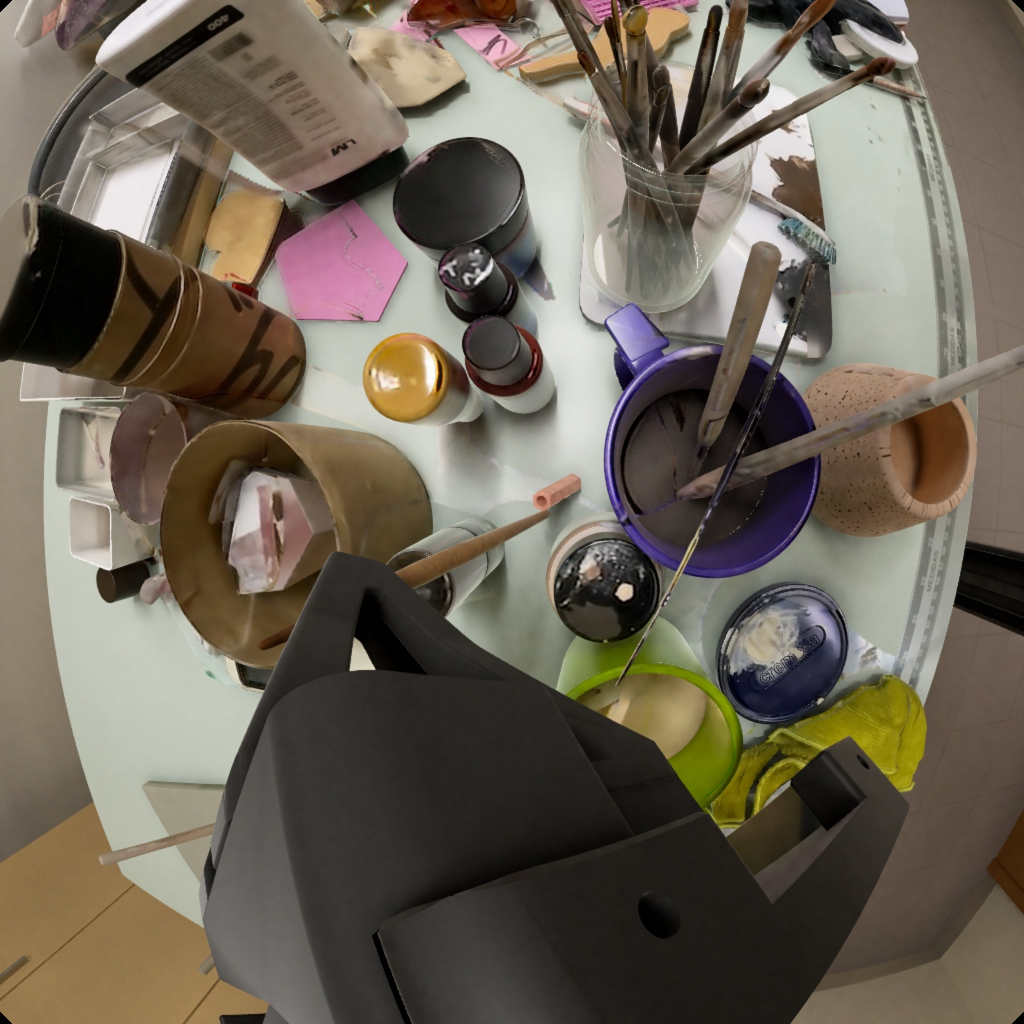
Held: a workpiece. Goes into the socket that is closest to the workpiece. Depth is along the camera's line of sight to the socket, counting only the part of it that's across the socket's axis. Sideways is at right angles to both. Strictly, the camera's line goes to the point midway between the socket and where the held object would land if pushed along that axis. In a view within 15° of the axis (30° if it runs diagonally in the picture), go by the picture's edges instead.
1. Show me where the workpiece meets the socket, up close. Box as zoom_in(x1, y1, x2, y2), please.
zoom_in(500, 460, 600, 560)
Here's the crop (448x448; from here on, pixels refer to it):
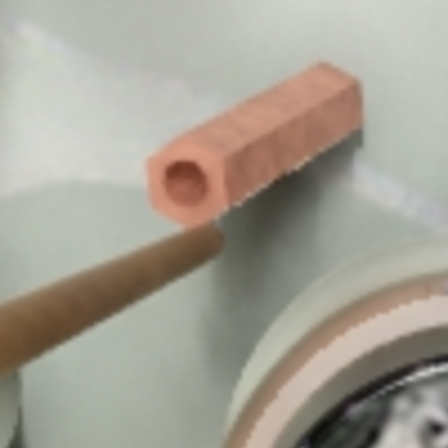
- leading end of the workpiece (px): (212, 239)
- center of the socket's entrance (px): (186, 183)
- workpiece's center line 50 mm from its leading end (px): (26, 326)
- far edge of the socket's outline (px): (167, 195)
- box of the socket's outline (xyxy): [163, 159, 209, 208]
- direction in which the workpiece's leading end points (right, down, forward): [0.38, -0.14, 0.92]
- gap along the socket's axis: 1.4 mm
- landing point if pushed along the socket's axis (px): (218, 235)
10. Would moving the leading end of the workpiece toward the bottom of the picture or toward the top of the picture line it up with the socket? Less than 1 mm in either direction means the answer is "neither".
up
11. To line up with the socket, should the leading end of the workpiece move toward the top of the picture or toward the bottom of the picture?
up
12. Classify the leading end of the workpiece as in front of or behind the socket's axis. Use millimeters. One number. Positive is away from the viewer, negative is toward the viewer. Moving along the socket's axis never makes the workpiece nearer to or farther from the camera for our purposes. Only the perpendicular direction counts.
-0.1
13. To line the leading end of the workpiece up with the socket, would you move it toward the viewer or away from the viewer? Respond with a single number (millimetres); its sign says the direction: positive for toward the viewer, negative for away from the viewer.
-0.1
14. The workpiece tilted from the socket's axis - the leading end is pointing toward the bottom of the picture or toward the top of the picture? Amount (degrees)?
down, 3°
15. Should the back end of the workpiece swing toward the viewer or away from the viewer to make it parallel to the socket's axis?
away
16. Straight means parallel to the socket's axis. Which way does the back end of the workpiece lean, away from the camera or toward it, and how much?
Toward the camera, 9 degrees.
